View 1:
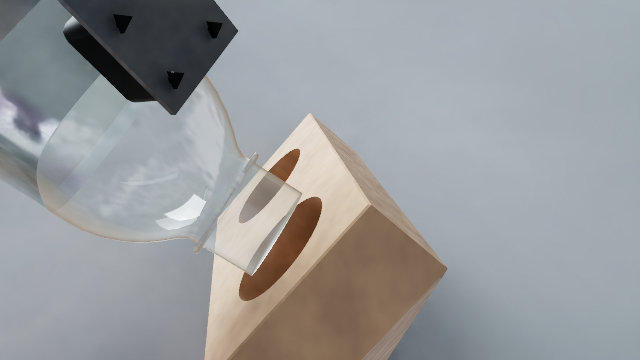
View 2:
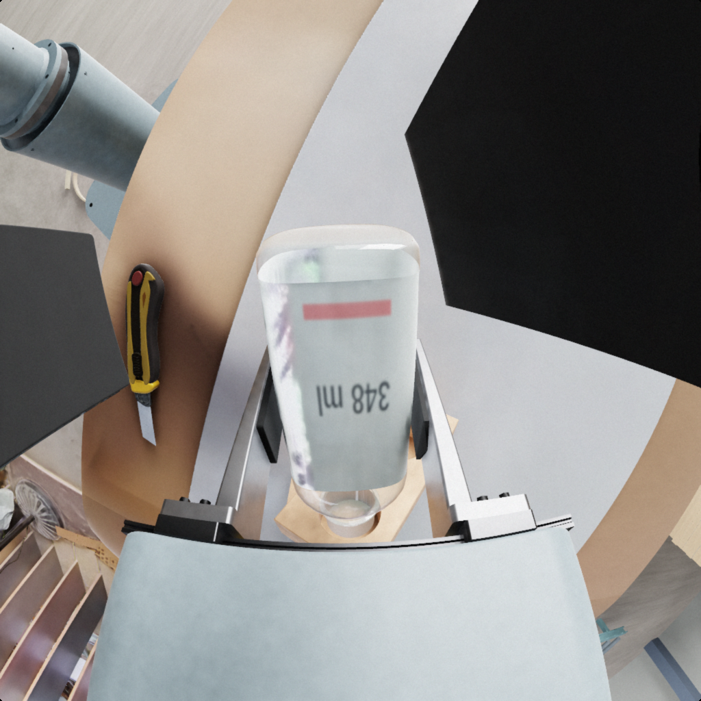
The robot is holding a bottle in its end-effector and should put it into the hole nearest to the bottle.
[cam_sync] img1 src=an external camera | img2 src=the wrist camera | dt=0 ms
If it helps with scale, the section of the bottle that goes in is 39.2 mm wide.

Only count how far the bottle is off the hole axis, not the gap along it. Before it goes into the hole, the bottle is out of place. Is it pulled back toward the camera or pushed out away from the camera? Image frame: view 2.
Pulled back
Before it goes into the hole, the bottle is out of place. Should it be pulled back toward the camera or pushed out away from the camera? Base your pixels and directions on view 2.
Pushed out
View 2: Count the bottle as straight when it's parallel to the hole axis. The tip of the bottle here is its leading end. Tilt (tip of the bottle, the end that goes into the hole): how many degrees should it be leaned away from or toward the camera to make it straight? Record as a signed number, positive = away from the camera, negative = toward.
14°
